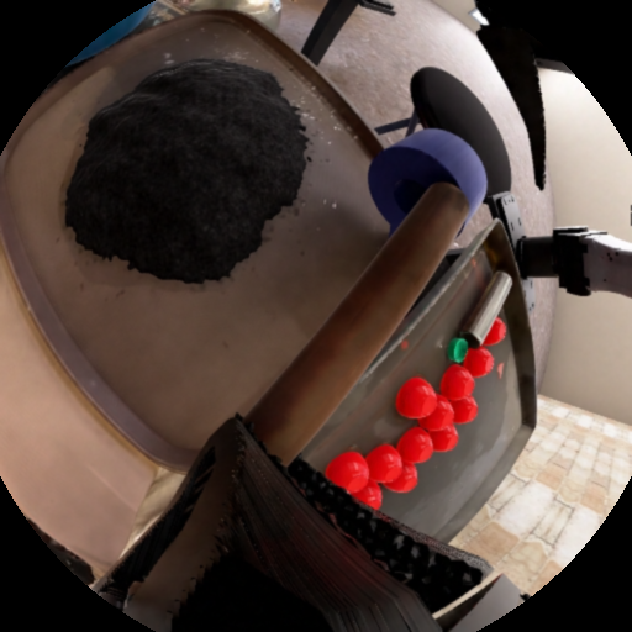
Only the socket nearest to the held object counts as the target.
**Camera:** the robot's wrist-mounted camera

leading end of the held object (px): (448, 201)
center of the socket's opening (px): (412, 199)
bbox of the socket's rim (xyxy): [393, 179, 433, 219]
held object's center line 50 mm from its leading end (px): (404, 266)
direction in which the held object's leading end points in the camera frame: [0.63, -0.75, 0.21]
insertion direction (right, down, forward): [0.69, -0.69, 0.19]
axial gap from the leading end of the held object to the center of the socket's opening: 3 mm
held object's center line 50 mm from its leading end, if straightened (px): (396, 259)
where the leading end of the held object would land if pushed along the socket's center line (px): (450, 198)
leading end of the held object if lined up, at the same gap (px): (410, 202)
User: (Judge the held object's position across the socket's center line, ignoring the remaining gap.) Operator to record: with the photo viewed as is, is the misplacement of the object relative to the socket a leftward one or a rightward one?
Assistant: Rightward
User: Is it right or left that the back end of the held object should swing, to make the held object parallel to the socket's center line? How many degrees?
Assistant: left, 4.8 deg
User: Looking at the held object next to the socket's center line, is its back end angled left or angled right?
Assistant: right
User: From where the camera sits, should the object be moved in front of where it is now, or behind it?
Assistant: behind
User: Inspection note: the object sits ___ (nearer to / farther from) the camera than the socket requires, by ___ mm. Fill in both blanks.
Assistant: Nearer to, 21 mm
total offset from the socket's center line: 25 mm
